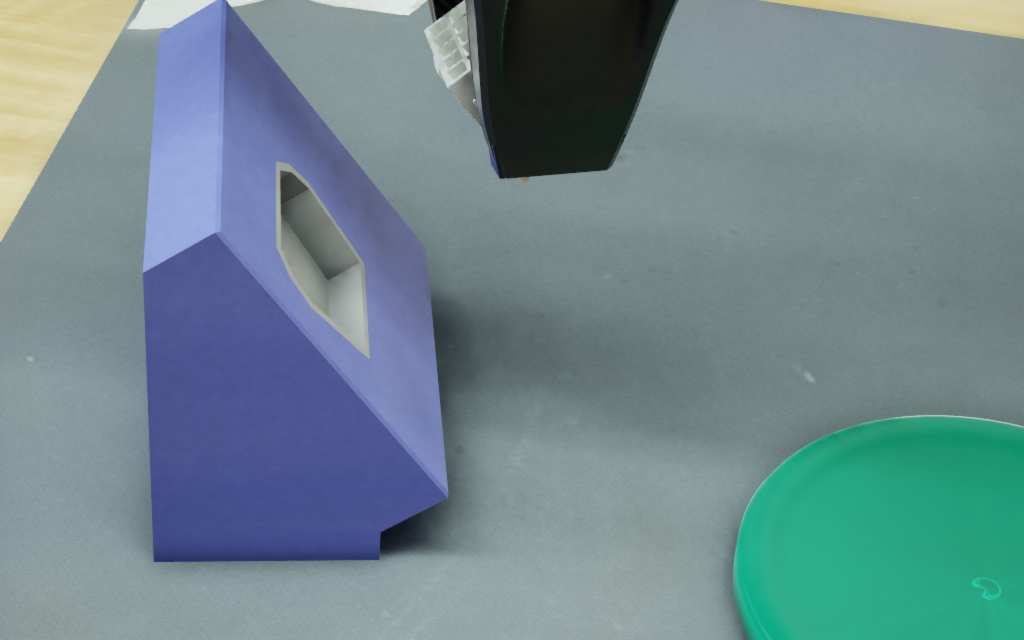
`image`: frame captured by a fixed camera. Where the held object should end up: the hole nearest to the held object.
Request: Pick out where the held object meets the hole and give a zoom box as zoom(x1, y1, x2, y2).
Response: zoom(130, 0, 660, 530)
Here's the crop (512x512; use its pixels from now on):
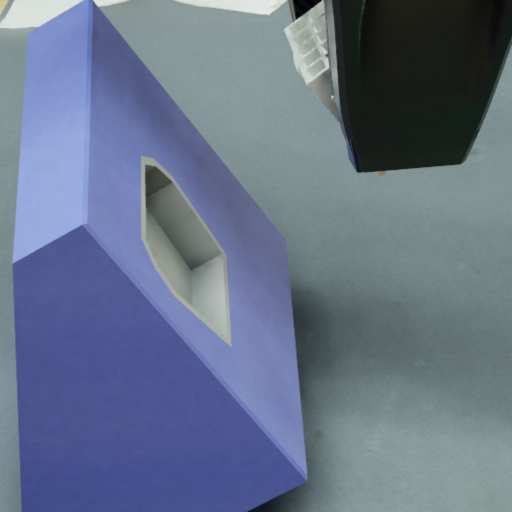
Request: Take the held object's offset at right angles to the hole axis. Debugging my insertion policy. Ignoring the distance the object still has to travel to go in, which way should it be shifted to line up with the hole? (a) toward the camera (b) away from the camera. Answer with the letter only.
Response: a
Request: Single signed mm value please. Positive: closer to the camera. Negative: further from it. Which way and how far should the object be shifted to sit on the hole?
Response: 15
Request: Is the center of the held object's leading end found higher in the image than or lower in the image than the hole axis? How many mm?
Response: 10 mm higher
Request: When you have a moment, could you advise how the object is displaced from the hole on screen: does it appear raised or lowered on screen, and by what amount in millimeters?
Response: Raised, 10 mm
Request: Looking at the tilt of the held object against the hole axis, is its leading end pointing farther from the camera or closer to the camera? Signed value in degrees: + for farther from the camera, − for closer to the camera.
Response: -6
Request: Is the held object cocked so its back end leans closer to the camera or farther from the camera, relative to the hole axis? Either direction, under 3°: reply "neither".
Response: farther
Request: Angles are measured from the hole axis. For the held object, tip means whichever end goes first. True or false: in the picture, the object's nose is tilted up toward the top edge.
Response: False
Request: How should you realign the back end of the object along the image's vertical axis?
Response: Tilt it down
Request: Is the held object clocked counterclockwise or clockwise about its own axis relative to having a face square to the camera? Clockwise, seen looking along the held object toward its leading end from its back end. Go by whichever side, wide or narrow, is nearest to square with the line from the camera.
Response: counterclockwise
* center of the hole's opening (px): [185, 249]
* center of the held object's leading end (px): [327, 104]
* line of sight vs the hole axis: 71°
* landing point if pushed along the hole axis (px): [180, 186]
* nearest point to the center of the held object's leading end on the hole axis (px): [338, 165]
